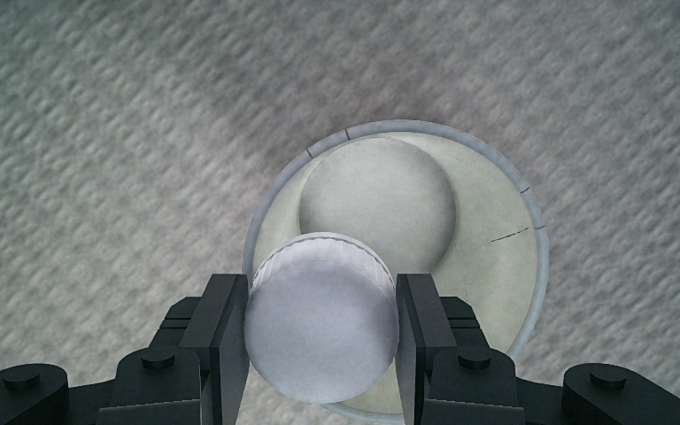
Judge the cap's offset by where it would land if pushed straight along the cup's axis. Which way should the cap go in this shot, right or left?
It should go right.
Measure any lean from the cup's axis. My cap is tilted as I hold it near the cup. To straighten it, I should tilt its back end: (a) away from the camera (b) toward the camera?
b
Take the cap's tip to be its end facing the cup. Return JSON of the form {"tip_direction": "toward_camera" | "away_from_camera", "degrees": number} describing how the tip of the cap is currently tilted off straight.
{"tip_direction": "toward_camera", "degrees": 5}
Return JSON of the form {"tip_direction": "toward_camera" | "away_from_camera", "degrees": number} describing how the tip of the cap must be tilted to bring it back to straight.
{"tip_direction": "away_from_camera", "degrees": 5}
